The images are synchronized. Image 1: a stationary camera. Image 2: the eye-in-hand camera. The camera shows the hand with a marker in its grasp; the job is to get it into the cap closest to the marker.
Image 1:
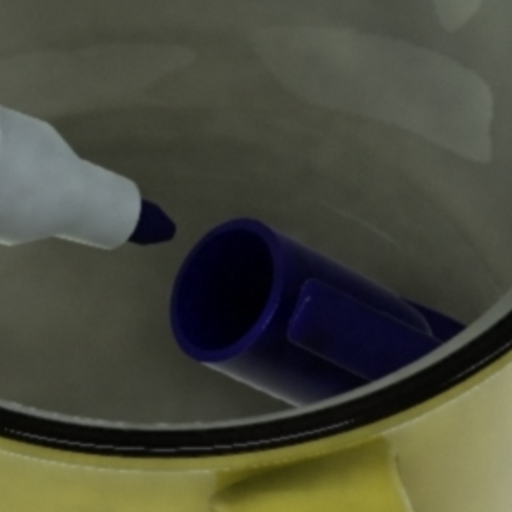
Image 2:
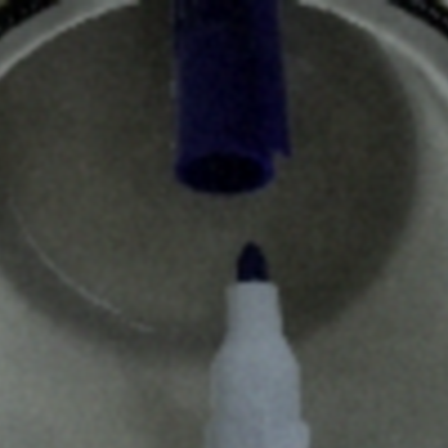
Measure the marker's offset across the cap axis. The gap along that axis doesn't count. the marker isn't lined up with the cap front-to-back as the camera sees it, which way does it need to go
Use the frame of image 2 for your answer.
back, away from the camera
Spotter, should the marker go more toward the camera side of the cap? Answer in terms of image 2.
No
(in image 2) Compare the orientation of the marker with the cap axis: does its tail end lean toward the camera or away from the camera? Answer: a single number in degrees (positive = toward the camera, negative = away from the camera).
-7
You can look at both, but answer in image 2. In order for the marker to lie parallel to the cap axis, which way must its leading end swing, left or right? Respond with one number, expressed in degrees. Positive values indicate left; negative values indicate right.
-1
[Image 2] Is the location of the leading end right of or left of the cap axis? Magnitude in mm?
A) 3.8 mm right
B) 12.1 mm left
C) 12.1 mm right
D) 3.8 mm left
A
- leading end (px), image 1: (173, 232)
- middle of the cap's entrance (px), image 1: (224, 289)
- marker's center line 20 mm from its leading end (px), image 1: (18, 181)
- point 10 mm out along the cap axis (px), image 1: (159, 257)
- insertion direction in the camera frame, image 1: [0.68, 0.32, 0.66]
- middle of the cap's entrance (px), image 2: (223, 173)
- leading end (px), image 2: (250, 242)
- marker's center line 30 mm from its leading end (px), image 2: (257, 436)
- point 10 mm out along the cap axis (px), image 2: (225, 227)
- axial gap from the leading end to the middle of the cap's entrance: 15.6 mm
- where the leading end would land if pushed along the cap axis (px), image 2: (248, 155)
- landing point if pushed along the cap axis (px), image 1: (275, 283)
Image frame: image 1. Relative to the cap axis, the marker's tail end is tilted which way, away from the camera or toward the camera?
away
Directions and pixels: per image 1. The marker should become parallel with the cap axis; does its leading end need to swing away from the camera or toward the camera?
away
